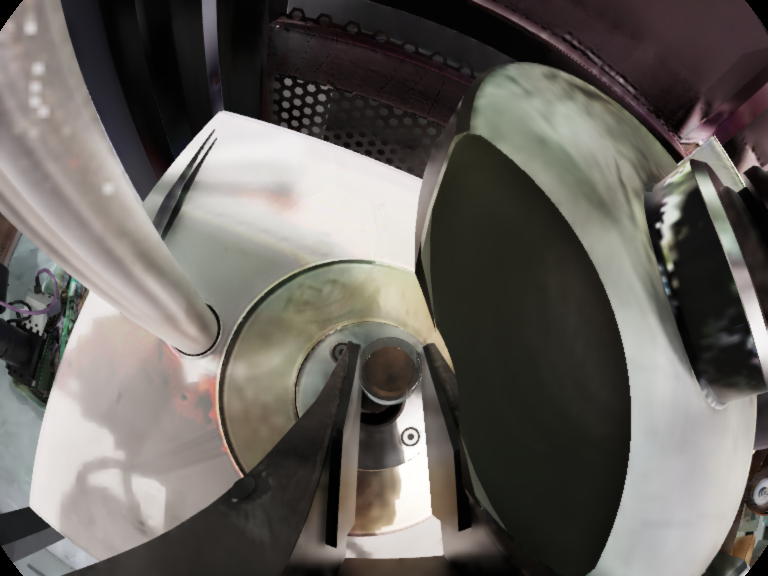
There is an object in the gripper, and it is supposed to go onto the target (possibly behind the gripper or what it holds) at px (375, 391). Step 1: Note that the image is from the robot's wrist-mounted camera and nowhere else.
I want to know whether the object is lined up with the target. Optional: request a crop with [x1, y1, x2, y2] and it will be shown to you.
[310, 310, 440, 440]
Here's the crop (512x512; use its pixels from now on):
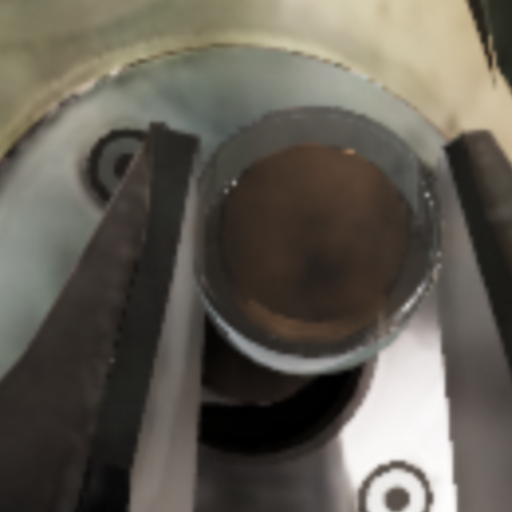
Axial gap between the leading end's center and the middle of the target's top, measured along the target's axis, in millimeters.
Can't tell exactly when looking along the axis: about 0 to 10 mm. A look from the side would help.
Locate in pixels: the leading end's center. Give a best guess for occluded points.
(310, 260)
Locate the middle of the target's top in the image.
(256, 320)
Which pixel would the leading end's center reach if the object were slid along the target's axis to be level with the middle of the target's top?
(296, 265)
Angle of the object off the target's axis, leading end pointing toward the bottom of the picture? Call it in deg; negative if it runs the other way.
8.9
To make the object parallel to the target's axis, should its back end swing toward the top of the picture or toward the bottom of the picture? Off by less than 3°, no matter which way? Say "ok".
Down
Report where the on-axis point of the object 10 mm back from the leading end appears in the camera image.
(313, 241)
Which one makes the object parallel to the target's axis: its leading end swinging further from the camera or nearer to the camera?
Nearer
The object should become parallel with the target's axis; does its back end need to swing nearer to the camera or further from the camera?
Further
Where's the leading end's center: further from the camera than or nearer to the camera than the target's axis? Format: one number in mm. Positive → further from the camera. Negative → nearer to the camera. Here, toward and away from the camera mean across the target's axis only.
6.1
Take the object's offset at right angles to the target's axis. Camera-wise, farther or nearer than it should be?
Farther
